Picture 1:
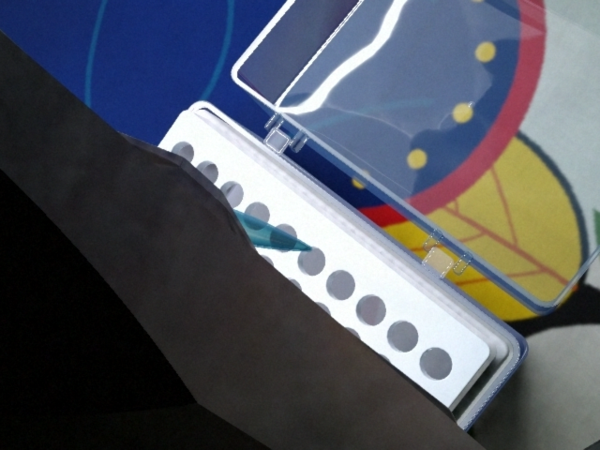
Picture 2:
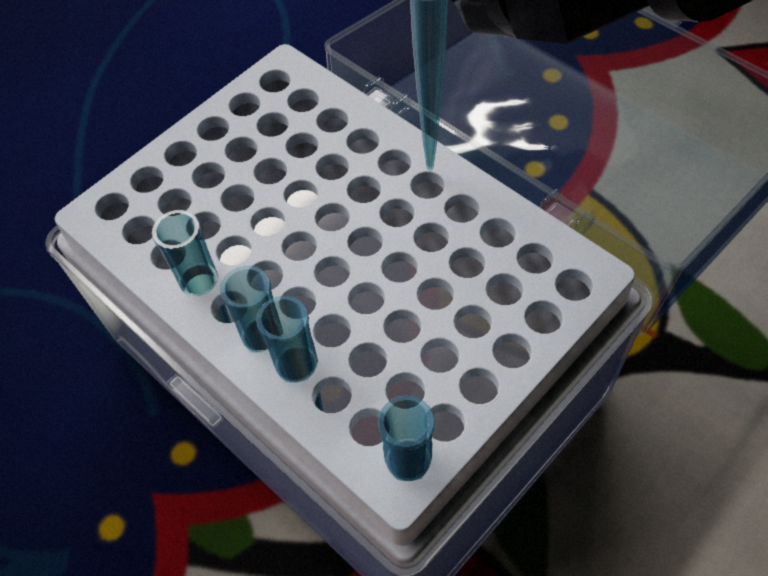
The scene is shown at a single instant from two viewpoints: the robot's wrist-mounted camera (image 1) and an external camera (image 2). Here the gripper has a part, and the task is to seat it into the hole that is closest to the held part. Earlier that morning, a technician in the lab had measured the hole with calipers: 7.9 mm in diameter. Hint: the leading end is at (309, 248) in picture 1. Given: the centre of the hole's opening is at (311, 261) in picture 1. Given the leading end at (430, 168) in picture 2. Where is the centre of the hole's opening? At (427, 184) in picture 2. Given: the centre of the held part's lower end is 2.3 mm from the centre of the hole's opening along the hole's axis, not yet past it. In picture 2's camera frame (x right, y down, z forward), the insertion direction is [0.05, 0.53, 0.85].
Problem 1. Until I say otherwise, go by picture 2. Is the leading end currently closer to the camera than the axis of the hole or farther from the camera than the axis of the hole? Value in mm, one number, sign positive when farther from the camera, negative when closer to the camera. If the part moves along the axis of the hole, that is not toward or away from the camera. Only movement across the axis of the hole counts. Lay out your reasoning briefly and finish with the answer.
Picture 2: leading end at (430, 168), hole at (427, 184)
Picture 1: leading end at (309, 248), hole at (311, 261)
Let g be the gap along the axis, d the offset away from picture 2's camera, and s the offset to the right in picture 2
s ≈ 0.6 mm
In picture 2 it looks 3.8 mm out along the axis: 0.62 g + 0.78 d = 3.8
In picture 1 it looks -3.1 mm across the axis (down is positive): -0.95 d - 0.32 s = -3.1
Solving: g = 2.3 mm, d = 3.1 mm
Answer: 3.1
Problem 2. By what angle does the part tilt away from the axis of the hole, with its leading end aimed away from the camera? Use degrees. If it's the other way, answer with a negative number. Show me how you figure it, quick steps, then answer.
If it were straight, the part would be seen about 40° from end-on
It's seen about 39° from end-on
Its tail end leans 40 - 39 = 1° closer to the camera, so its leading end points farther from the camera
Answer: 1
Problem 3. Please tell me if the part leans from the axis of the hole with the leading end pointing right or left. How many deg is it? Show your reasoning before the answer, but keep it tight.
Leading end at (430, 168)
30 mm back along its center line: (429, 73)
If it were straight, that would be at (428, 73)
The difference has a component of 0.7 px right
At about 4.92 px/mm, that's 0.7 / 4.92 = 0.1 mm
Its tail end leans asin(0.1 / 30) = 0° that way
Answer: 0°
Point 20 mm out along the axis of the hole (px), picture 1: (281, 253)
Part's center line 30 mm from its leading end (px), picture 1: (262, 235)
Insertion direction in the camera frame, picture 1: [0.37, 0.14, 0.92]
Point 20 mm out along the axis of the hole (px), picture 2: (426, 126)
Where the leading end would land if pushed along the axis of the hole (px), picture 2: (430, 174)
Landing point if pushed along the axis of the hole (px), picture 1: (313, 249)
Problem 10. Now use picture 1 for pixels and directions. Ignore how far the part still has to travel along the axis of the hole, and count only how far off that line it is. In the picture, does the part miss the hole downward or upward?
It misses upward in the picture.
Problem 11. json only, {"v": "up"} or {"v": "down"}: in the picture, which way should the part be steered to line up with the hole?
{"v": "down"}
